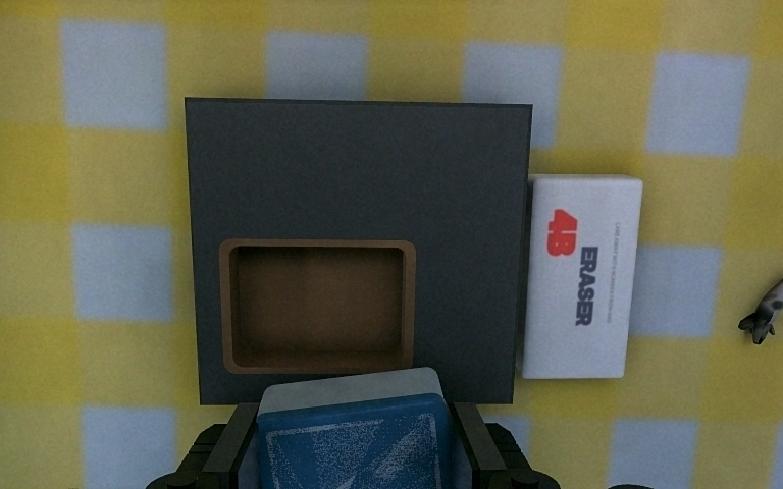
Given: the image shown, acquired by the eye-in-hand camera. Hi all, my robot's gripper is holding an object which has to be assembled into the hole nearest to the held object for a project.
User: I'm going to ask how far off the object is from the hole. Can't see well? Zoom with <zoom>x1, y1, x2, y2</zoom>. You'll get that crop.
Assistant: <zoom>110, 69, 530, 489</zoom>
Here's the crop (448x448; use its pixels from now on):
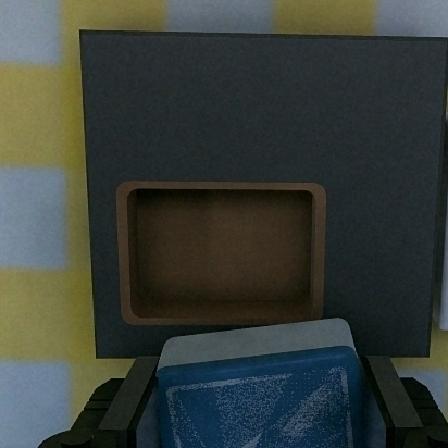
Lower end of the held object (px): (263, 383)
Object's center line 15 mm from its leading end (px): (263, 420)
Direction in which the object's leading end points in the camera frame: [-0.04, -0.25, 0.97]
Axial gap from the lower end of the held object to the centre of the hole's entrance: 6.1 mm
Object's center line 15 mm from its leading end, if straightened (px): (263, 418)
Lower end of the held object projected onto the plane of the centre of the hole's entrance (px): (263, 370)
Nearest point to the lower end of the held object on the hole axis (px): (220, 263)
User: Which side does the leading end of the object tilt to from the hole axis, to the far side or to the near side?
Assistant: Near side
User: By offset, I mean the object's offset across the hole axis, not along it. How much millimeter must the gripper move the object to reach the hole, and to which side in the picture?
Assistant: 12.4 mm to the left
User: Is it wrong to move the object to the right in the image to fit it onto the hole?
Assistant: Yes
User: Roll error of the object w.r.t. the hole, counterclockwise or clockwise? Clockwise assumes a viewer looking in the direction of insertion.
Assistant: Counterclockwise
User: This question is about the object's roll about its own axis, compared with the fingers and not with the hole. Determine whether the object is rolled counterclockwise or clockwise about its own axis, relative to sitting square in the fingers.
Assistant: Counterclockwise
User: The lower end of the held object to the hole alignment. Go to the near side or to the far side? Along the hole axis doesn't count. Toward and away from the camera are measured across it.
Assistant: Near side
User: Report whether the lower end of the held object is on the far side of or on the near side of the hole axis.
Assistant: Far side
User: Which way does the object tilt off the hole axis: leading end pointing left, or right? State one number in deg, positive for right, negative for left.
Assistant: 0
